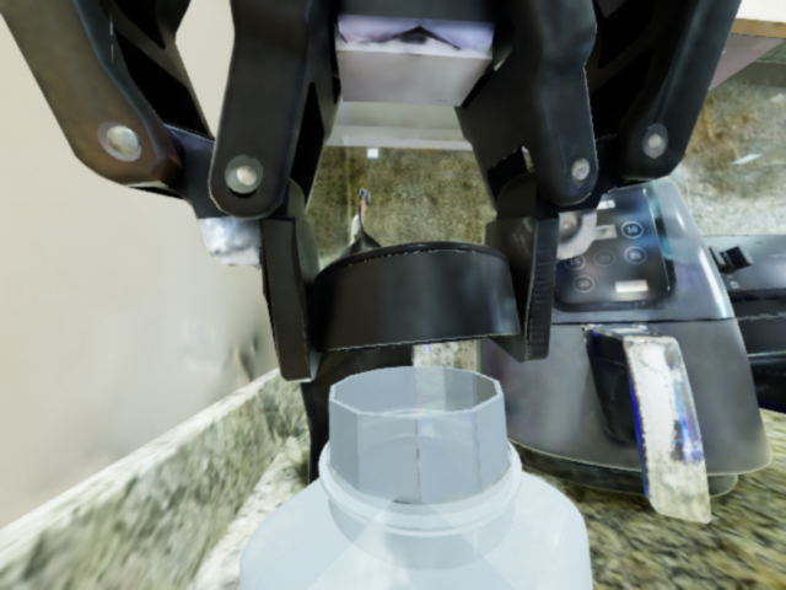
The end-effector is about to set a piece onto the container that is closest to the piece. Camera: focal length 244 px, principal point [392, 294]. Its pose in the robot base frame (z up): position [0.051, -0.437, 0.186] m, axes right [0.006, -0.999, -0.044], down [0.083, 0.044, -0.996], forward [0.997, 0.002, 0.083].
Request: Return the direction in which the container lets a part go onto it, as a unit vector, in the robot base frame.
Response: [0.00, 0.00, -1.00]

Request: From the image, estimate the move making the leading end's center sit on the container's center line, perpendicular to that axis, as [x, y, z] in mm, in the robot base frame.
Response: [3.7, 0.8, 0.0]

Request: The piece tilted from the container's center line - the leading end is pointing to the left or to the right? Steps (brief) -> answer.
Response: Leading end at [414, 344]
10 mm back along its center line: [411, 309]
If it were straight, that would be at [412, 309]
The difference has a component of 1.8 px to the left
At about 3.42 px/mm, that's 1.8 / 3.42 = 0.5 mm
Its back end leans asin(0.5 / 10) = 3° that way, so its leading end points to the right
=> right

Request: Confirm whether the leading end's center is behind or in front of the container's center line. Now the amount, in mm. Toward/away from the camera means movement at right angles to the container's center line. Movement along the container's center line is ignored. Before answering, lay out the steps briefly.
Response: Leading end at [414, 344], container at [412, 383]
Gap along the axis ≈ 11.9 mm
Pushed straight on, it lands at [416, 387]
Its miss has a component of 3.7 px toward the viewer
Scale that way ≈ 0.99 px/mm
Offset = 3.7 / 0.99 = 3.7 mm
=> 3.7 mm in front

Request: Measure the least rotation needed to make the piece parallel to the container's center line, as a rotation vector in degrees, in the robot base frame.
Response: [2, -8, 0]

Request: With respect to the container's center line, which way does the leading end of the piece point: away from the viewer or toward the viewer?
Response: toward

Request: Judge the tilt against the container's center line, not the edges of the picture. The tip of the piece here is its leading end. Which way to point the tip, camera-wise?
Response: Away from the camera.

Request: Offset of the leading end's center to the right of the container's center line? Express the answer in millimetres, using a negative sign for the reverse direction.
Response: 1.1

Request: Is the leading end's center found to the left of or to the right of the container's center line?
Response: right

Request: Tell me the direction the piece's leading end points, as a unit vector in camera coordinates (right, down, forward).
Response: [0.08, 0.97, -0.22]

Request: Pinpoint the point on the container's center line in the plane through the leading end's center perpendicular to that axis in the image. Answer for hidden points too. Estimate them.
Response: [410, 342]
